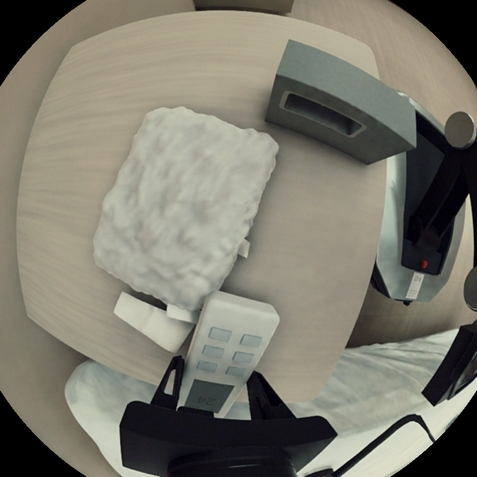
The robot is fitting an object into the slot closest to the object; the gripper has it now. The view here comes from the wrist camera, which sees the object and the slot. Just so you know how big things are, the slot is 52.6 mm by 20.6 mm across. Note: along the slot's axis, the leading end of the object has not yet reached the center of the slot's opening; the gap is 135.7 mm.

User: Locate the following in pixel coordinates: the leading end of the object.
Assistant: (245, 302)

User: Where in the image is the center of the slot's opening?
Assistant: (322, 114)

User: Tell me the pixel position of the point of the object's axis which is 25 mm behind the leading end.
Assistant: (233, 331)

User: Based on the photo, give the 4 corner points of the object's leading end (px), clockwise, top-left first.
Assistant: (212, 287), (272, 303), (280, 315), (212, 299)

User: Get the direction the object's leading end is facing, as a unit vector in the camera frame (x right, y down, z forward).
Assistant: [0.34, -0.94, -0.09]

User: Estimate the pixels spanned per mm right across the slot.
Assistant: 1.5

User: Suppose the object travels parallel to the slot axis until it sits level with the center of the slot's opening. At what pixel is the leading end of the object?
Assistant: (304, 113)

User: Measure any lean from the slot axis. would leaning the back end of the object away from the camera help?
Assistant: yes

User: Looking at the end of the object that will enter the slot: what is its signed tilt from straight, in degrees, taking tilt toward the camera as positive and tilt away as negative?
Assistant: -2°

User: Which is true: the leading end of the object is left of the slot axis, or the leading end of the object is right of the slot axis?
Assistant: Left

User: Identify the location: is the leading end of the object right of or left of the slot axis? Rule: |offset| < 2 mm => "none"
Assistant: Left

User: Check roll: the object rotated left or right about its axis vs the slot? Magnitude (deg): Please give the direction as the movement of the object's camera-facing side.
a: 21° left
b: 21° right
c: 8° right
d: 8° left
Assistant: c

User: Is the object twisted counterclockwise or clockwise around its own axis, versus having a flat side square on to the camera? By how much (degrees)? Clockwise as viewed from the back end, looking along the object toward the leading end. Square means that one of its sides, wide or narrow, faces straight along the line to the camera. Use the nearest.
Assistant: 19° clockwise

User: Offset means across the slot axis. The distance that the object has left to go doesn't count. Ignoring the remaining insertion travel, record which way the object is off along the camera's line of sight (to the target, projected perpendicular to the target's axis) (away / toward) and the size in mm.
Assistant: Away, 5.4 mm

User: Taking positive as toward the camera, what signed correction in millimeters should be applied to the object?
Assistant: +5.4 mm
